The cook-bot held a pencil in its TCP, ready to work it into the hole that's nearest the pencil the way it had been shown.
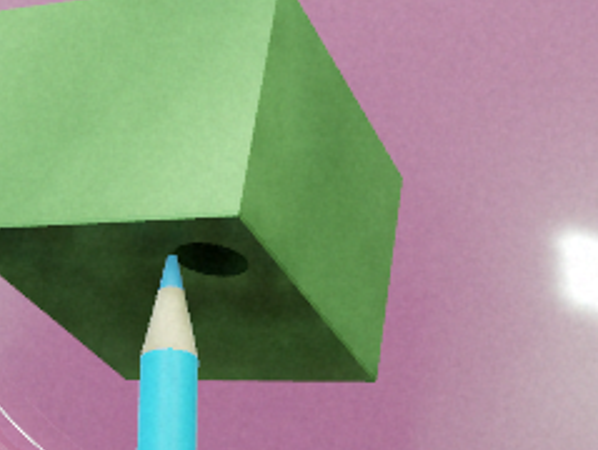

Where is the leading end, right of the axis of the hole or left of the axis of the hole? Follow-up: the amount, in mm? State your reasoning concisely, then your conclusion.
Leading end at (172, 254), hole at (211, 260)
Gap along the axis ≈ 2.1 mm
Pushed straight in, it lands at (175, 240)
Its miss has a component of 39.0 px left
Scale that way ≈ 7.61 px/mm
Offset = 39.0 / 7.61 = 5.1 mm
Final answer: 5.1 mm left
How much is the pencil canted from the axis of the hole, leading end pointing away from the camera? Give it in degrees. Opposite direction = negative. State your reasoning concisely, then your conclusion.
If it were straight, the pencil would be seen about 66° from end-on
It's seen about 65° from end-on
Its rear end leans 66 - 65 = 1° toward the camera, so its leading end points away from the camera
Final answer: 1
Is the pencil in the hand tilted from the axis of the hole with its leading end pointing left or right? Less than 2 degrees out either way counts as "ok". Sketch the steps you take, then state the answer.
Leading end at (172, 254)
20 mm back along its center line: (168, 400)
If it were straight, that would be at (143, 399)
The difference has a component of 24.0 px right
At about 8.07 px/mm, that's 24.0 / 8.07 = 3.0 mm
Its rear end leans asin(3.0 / 20) = 9° that way, so its leading end points left
Final answer: left
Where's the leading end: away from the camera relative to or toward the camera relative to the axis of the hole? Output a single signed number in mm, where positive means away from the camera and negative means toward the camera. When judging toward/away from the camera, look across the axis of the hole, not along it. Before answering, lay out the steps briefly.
Leading end at (172, 254), hole at (211, 260)
Gap along the axis ≈ 2.1 mm
Pushed straight in, it lands at (175, 240)
Its miss has a component of 12.9 px toward the camera
Scale that way ≈ 3.16 px/mm
Offset = 12.9 / 3.16 = 4.1 mm
Final answer: -4.1
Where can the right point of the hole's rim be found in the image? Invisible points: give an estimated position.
(248, 267)
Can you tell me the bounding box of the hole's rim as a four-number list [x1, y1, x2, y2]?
[173, 242, 248, 276]
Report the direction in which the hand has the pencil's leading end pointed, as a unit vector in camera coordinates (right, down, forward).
[0.03, -0.92, 0.40]
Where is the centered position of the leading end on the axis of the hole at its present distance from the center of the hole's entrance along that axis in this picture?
(208, 274)
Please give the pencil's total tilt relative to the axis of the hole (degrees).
9
